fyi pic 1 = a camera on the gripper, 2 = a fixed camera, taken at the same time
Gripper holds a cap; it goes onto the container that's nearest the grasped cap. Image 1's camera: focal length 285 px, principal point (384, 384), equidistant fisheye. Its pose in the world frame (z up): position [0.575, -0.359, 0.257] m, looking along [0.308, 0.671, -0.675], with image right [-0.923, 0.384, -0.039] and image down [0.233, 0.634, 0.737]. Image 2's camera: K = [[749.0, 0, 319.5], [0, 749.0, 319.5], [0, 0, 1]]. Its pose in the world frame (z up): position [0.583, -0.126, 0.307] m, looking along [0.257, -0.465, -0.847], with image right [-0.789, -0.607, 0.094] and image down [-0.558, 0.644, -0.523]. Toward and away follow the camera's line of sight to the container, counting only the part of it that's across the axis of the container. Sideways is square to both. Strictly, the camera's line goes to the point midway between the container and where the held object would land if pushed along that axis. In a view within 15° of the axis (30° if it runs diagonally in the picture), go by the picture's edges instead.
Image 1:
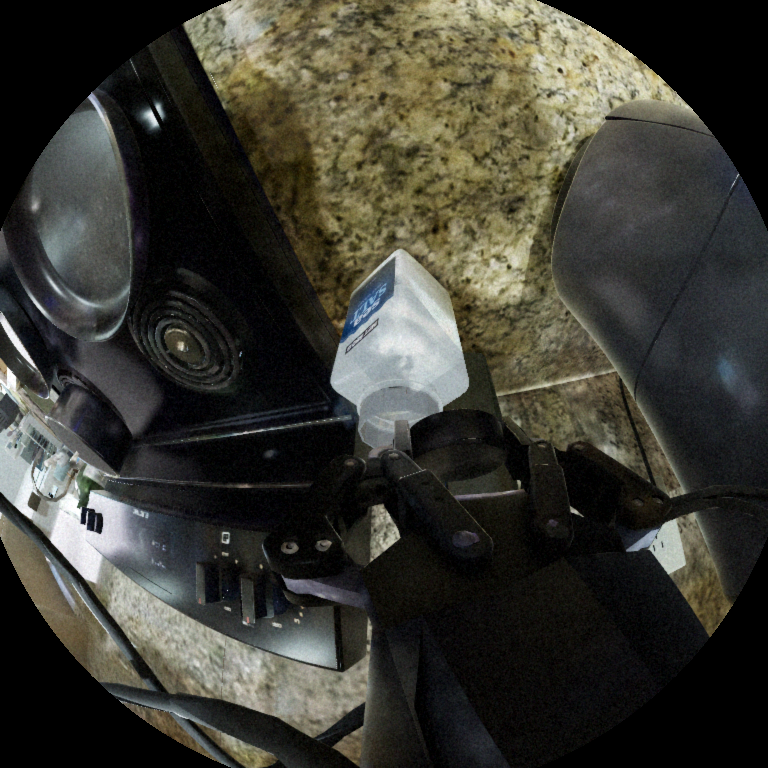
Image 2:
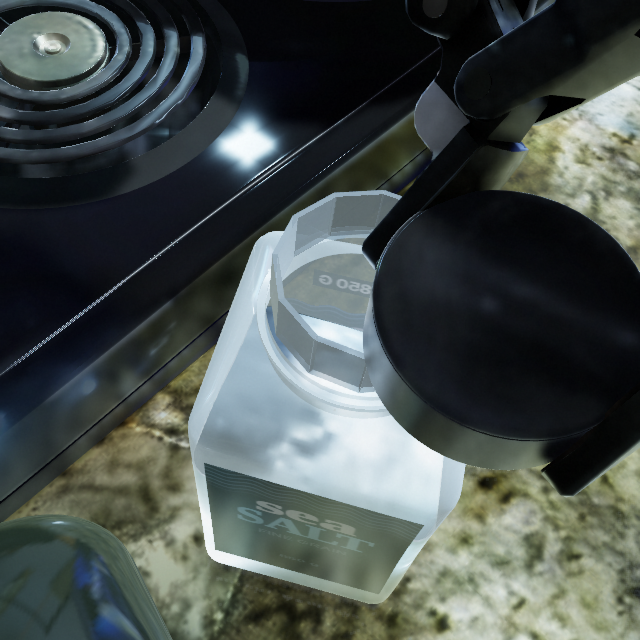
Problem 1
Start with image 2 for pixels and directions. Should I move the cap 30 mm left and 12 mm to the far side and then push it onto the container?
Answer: Not yet. Tilt the cap's back end 4 deg to the far side, pivoting on its leading end. Then make that move, and push it straight on.
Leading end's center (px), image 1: (454, 435)
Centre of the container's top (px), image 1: (399, 434)
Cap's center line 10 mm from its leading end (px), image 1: (456, 450)
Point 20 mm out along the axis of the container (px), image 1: (399, 464)
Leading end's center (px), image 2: (490, 346)
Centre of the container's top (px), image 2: (377, 268)
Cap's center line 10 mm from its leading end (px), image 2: (502, 323)
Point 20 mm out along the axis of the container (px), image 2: (392, 214)
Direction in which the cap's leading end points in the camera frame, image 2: [-0.04, 0.48, 0.88]
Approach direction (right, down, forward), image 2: [-0.09, 0.52, 0.85]
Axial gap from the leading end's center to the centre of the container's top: 5 mm
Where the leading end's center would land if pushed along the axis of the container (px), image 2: (483, 358)
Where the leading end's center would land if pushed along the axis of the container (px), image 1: (453, 427)

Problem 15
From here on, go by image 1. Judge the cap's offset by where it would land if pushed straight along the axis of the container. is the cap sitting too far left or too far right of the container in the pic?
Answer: too far right

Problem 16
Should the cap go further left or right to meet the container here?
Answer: left
